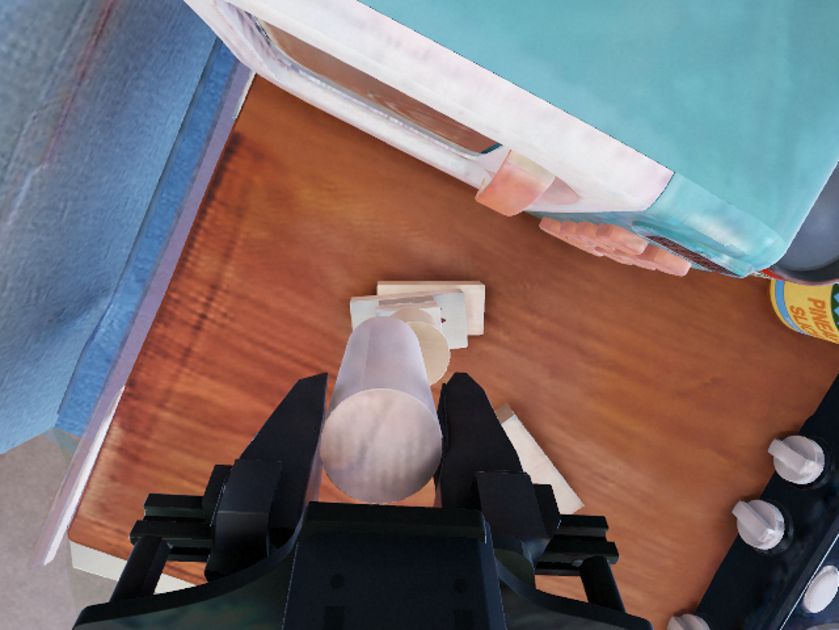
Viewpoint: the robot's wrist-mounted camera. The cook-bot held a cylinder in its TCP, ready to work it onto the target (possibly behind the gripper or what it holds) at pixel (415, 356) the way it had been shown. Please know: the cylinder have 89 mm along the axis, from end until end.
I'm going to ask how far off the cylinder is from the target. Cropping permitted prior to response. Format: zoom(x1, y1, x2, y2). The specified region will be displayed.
zoom(270, 270, 490, 490)
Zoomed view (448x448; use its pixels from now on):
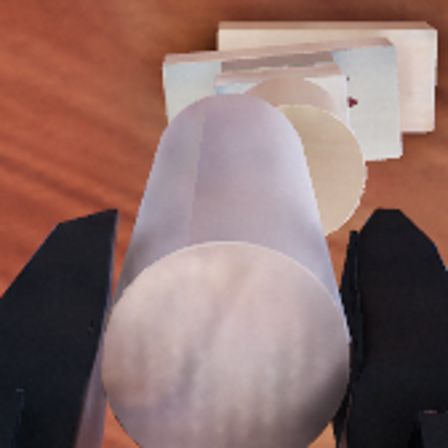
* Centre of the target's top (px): (295, 175)
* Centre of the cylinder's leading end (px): (230, 165)
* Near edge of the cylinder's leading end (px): (219, 93)
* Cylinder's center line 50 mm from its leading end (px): (228, 251)
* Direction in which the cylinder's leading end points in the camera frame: [-0.06, -0.19, 0.98]
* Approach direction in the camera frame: [-0.08, -0.20, 0.98]
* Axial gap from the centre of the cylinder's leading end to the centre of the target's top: 4 mm
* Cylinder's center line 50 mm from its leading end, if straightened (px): (234, 254)

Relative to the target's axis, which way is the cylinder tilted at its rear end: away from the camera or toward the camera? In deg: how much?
Toward, 1°

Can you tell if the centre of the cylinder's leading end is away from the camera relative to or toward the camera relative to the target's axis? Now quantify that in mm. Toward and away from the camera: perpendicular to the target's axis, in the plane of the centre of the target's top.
Toward, 5 mm
